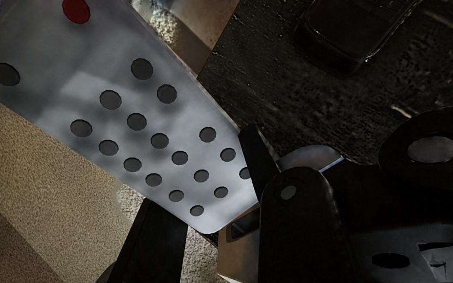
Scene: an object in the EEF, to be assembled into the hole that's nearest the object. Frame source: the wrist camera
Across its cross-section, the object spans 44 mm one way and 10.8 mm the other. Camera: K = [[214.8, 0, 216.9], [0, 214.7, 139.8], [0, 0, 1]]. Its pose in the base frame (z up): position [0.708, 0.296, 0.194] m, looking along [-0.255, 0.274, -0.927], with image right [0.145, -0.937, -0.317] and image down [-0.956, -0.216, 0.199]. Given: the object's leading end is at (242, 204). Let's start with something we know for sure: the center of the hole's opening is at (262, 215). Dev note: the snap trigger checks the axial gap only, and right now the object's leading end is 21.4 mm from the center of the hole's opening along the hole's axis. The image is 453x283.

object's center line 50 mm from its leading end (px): (162, 136)
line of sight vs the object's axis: 46 degrees
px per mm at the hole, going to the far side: 1.3
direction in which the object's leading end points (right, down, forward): [0.62, 0.63, 0.47]
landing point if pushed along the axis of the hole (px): (270, 228)
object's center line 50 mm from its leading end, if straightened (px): (159, 133)
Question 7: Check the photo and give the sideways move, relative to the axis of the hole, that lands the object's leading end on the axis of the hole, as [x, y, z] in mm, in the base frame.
[0.4, 4.8, -8.8]
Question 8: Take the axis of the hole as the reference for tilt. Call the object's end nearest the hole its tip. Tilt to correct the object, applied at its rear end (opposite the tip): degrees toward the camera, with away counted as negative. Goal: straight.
-8°
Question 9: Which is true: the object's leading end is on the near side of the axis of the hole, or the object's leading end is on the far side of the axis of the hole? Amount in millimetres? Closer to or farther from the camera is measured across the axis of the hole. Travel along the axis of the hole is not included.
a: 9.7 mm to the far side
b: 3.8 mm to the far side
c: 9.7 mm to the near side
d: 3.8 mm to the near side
c
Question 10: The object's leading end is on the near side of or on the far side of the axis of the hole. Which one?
near side
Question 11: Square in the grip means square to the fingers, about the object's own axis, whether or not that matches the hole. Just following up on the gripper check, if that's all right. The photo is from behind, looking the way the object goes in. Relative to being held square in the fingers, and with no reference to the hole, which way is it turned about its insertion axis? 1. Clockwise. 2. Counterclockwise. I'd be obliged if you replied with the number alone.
2
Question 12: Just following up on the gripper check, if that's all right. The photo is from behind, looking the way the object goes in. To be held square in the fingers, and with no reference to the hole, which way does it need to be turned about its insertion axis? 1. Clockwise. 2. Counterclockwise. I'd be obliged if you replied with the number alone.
1
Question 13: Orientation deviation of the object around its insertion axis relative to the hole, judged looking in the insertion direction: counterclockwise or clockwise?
counterclockwise
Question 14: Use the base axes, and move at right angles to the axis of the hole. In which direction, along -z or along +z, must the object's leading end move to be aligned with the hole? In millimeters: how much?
-z, 8.8 mm
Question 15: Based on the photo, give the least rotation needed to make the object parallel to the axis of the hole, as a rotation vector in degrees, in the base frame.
[-6, 3, 4]
